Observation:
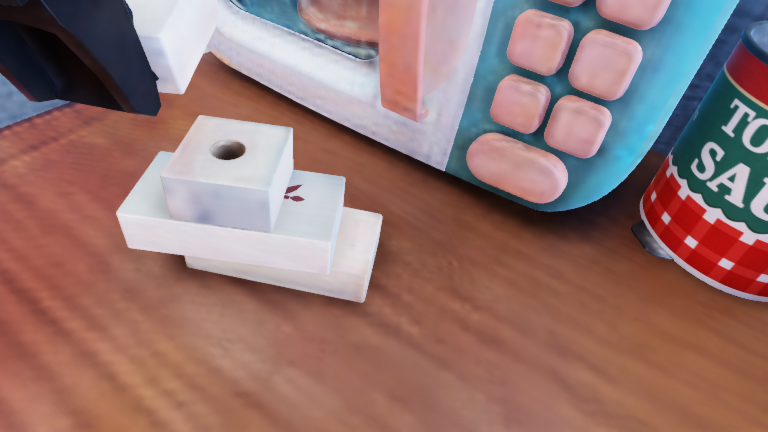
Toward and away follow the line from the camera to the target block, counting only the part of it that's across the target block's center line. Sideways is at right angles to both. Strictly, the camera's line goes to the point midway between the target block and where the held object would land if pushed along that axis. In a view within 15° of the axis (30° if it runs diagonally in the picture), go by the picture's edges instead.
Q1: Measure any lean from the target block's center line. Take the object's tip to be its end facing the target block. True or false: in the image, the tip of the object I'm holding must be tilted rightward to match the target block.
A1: False
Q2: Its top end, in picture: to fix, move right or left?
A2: right
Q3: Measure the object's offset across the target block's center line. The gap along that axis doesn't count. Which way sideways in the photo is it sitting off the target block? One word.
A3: left
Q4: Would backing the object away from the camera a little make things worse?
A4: Yes
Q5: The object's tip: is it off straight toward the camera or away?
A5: Away, by 10°.
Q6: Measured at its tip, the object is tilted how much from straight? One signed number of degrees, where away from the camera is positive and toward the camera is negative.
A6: +10°
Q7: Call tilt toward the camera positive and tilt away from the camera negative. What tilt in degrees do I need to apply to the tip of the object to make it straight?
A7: +10°
